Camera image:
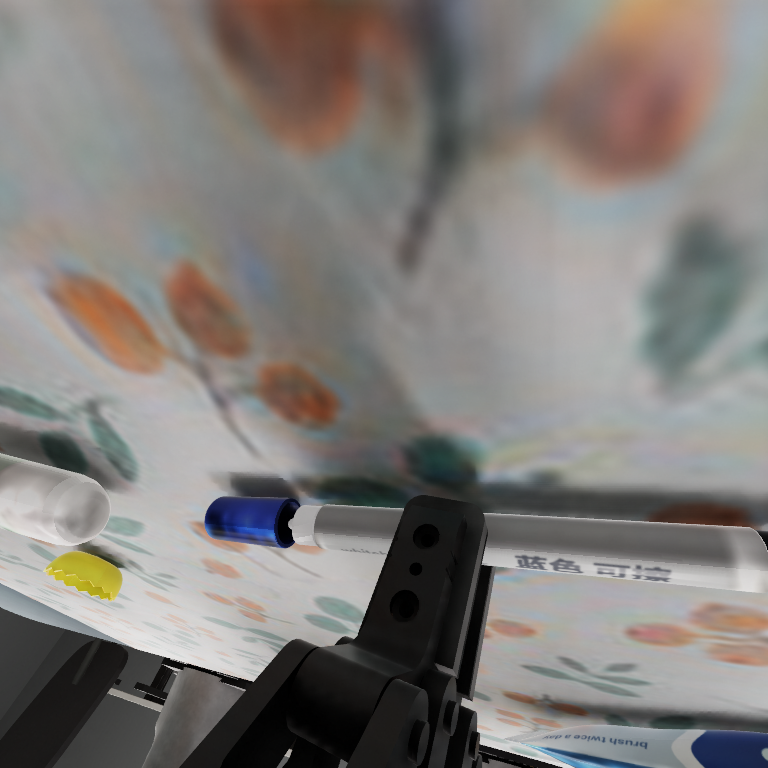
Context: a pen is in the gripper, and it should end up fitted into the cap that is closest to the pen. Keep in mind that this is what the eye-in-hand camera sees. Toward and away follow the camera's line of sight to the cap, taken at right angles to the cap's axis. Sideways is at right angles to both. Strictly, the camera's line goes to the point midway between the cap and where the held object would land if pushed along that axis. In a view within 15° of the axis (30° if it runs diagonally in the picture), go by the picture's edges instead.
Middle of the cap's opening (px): [289, 522]
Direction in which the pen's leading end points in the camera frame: [-0.93, 0.06, 0.36]

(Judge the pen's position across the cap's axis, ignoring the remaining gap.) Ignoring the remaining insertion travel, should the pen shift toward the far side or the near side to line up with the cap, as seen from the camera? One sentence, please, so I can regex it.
It should shift toward the far side.

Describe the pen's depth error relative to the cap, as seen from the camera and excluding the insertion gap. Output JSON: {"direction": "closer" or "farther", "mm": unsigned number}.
{"direction": "closer", "mm": 1.7}
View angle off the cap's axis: 56°
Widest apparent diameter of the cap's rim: 43 px
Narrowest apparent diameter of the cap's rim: 23 px
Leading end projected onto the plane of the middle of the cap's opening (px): [286, 523]

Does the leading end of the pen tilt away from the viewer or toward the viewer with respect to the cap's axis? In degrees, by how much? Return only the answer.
0°
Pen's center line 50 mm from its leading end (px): [433, 534]
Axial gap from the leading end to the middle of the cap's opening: 0.9 mm
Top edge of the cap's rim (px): [293, 501]
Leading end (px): [289, 523]

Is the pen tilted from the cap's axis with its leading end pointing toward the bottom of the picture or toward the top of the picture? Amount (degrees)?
0°
